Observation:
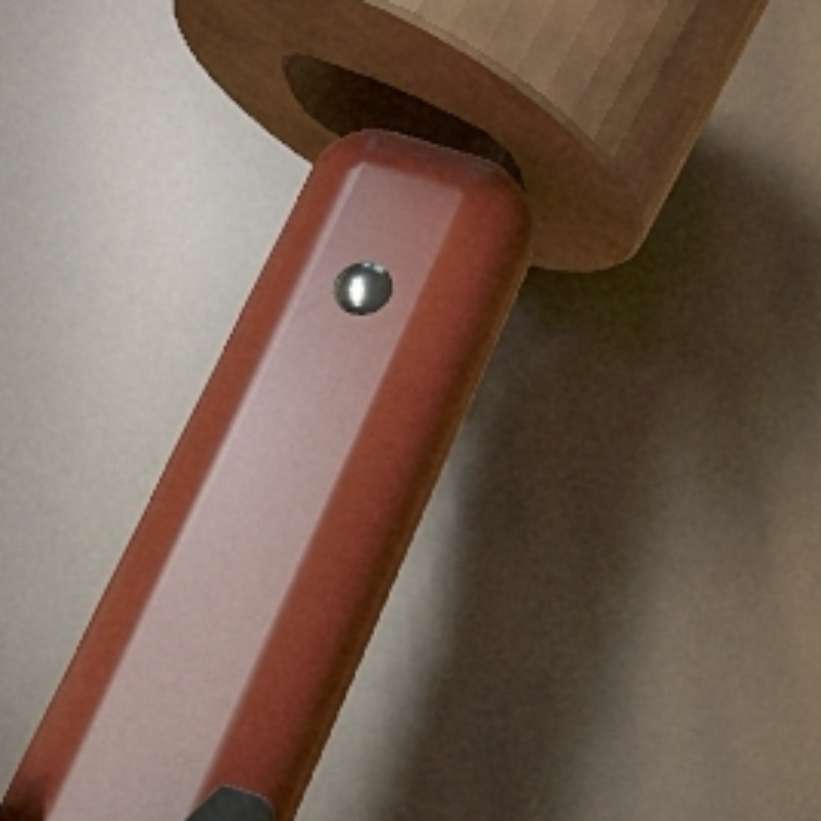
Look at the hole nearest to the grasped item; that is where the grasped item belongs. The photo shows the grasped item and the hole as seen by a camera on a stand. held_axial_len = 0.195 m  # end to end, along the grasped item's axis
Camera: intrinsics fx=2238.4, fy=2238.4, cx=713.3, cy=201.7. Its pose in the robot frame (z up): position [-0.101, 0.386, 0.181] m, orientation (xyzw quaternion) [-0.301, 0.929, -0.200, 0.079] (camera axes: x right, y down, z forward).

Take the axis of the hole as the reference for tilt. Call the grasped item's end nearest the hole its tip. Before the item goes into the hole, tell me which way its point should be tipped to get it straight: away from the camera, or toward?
Toward
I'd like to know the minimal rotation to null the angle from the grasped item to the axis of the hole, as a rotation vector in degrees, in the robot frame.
[-4, -1, -7]
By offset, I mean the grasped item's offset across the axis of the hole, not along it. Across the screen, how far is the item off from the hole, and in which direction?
4.0 mm to the right
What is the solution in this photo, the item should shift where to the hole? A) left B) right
A
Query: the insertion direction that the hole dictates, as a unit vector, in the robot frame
[0.19, -0.98, 0.00]
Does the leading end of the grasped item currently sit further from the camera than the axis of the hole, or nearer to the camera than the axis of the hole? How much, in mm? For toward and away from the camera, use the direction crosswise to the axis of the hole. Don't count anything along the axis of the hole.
nearer, 1.8 mm
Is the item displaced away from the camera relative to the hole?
No
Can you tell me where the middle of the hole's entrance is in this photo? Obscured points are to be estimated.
(403, 129)
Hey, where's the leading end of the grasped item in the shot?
(446, 163)
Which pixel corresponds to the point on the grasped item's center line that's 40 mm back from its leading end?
(221, 658)
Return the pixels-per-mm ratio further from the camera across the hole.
4.4
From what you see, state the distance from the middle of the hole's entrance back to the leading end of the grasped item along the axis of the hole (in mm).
1.3 mm
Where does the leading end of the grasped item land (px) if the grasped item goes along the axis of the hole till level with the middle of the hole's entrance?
(454, 149)
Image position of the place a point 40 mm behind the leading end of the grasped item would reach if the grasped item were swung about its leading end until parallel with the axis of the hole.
(169, 645)
